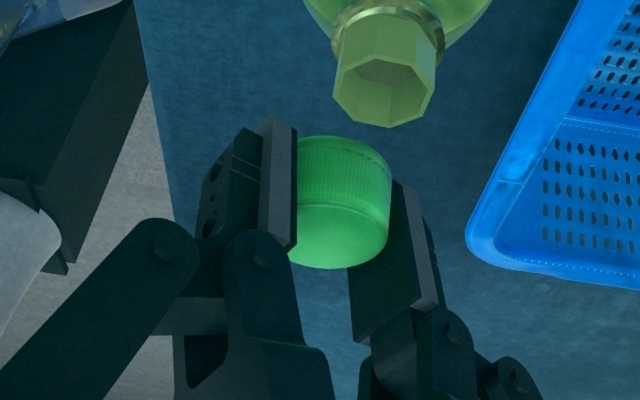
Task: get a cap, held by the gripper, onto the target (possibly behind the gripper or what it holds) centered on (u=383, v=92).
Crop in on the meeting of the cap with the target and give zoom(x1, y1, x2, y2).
zoom(190, 0, 500, 310)
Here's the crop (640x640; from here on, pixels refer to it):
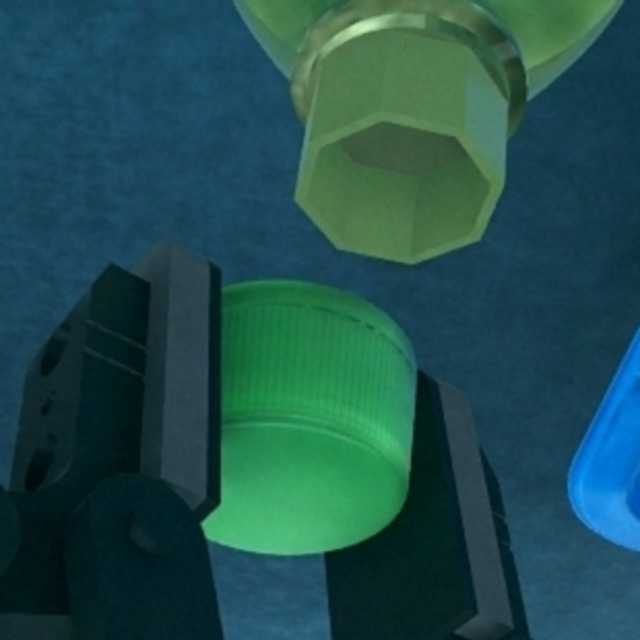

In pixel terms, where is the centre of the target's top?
(399, 191)

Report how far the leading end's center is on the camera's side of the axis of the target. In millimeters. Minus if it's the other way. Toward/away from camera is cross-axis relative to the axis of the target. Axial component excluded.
-12

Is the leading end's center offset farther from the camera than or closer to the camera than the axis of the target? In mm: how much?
12 mm farther

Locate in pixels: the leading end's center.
(286, 363)

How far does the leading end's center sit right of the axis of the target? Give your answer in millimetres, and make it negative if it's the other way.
-11

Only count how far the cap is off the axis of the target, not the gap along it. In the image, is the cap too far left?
Yes

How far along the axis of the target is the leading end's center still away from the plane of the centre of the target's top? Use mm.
19 mm

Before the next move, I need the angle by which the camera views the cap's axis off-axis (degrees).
52

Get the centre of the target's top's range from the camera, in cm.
16.4 cm

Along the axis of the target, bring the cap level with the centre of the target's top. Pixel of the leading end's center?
(304, 249)

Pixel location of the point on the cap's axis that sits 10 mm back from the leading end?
(281, 432)

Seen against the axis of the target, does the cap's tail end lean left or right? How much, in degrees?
4° right

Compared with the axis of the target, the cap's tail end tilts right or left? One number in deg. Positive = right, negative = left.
4
